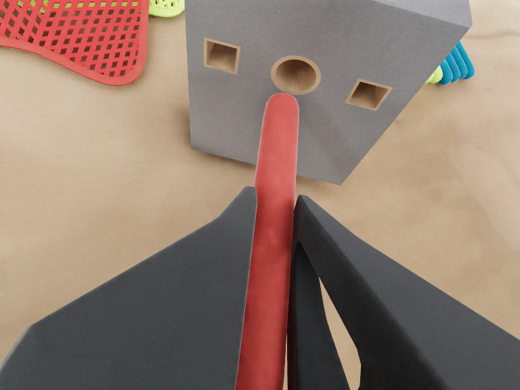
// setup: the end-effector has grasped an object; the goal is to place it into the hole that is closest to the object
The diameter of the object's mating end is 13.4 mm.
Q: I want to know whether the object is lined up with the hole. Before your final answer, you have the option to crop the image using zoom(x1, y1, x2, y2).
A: zoom(140, 30, 340, 230)
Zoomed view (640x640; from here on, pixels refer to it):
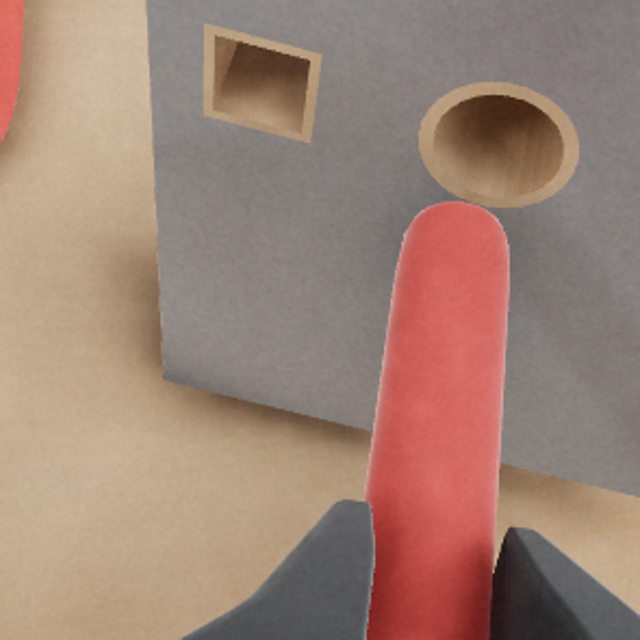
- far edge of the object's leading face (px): (450,269)
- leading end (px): (456,234)
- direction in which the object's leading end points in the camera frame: [0.10, -0.87, 0.47]
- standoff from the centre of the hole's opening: 1.46 cm
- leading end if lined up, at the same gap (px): (480,237)
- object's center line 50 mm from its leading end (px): (419,621)
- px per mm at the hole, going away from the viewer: 6.2
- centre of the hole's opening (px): (497,149)
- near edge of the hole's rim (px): (509,96)
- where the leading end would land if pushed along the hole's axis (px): (474,146)
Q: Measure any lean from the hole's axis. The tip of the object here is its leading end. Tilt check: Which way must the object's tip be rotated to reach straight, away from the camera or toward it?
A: The tip must be rotated 2° toward the camera.
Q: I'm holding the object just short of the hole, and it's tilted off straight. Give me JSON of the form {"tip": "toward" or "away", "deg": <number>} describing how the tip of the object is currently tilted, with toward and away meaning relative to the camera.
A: {"tip": "away", "deg": 2}
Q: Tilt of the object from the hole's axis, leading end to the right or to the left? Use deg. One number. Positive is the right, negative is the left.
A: -5
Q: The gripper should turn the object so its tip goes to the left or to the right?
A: So the tip goes to the right.
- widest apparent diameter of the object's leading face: 102 px
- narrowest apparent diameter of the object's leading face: 73 px
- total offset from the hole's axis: 0.29 cm
